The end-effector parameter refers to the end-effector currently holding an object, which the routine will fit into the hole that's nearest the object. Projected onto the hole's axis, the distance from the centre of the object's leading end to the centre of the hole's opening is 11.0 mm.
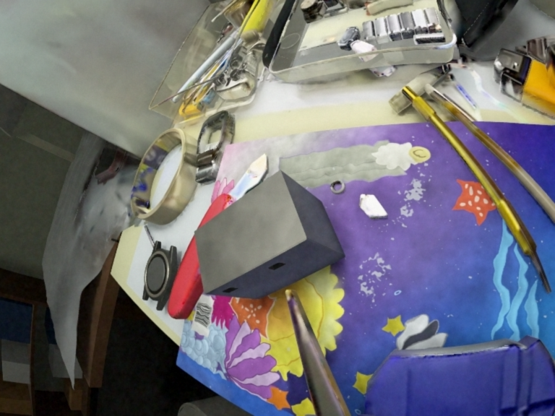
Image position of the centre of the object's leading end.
(289, 289)

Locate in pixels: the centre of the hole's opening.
(276, 266)

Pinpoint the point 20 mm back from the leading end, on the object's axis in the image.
(308, 345)

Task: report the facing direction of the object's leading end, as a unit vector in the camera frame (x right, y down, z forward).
[-0.27, -0.69, 0.67]

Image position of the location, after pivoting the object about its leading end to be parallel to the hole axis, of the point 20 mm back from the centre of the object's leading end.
(308, 346)

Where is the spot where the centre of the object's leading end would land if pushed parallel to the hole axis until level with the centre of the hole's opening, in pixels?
(279, 260)

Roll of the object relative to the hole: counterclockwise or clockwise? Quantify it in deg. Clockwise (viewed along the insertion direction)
Unclear from this view: somewhere between 13.0° clockwise and 24.0° counterclockwise. A closer look or another angle would help.

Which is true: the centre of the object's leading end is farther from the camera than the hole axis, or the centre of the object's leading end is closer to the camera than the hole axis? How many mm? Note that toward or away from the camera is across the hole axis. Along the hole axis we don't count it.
4.6 mm closer

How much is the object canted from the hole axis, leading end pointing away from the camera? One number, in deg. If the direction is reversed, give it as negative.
10.6

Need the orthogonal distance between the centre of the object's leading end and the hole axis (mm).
4.9
